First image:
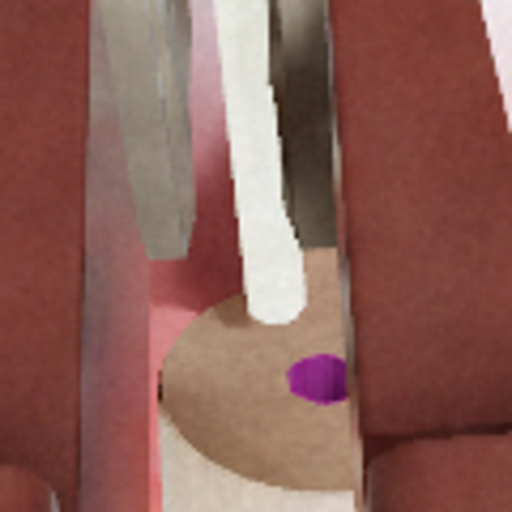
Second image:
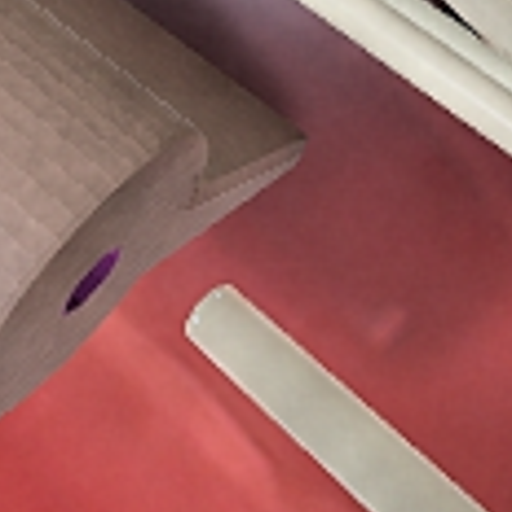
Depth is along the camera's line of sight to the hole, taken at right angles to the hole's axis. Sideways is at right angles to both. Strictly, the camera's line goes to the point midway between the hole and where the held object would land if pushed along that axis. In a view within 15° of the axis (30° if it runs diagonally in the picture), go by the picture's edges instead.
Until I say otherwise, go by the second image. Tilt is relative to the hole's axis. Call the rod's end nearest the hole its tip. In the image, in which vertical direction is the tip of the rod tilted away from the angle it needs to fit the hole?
Up
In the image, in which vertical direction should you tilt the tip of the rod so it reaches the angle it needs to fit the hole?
Down
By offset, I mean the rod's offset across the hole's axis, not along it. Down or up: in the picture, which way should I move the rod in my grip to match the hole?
down
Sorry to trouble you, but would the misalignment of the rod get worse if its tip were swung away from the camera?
Yes
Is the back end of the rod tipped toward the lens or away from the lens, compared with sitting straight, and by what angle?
Toward the lens, 14.7°
